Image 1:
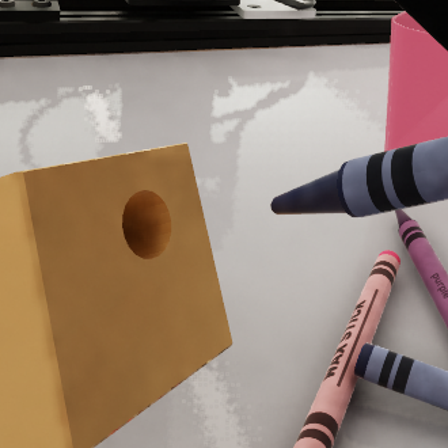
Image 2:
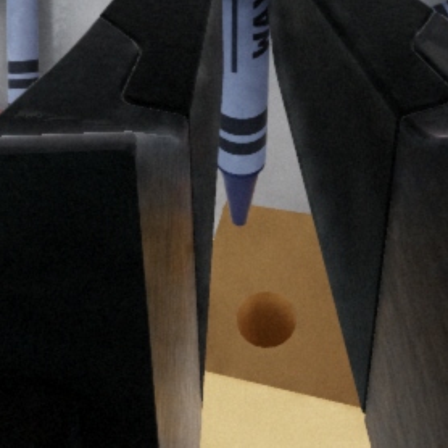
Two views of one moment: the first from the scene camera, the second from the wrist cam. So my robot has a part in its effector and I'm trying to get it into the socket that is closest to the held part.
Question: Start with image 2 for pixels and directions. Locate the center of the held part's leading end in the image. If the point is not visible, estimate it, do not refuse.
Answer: [239, 222]
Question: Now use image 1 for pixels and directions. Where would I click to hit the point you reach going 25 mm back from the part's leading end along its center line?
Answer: [423, 173]
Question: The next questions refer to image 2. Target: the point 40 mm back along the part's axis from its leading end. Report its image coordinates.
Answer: [241, 20]
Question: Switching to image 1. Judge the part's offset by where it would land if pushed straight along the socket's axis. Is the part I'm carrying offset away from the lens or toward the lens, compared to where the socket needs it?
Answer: It's offset away from the lens.
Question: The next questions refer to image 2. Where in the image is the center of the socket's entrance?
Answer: [266, 318]
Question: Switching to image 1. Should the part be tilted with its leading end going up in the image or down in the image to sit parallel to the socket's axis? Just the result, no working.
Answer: down
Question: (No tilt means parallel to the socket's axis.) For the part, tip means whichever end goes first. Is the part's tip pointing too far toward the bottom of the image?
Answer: No
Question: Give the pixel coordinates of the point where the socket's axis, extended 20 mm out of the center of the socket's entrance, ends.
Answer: [264, 188]
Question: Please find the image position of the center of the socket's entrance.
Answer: [147, 223]
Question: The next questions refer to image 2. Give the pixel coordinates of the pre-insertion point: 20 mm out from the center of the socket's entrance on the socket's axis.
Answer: [253, 236]
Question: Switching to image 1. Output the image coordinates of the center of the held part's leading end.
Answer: [274, 206]
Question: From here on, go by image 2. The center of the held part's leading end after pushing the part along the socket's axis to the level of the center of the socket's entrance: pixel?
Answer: [252, 299]
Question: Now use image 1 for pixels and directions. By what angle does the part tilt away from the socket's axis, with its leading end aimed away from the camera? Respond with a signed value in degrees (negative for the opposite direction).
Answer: 7
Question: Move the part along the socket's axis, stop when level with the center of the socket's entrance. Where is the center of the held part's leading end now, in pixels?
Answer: [166, 238]
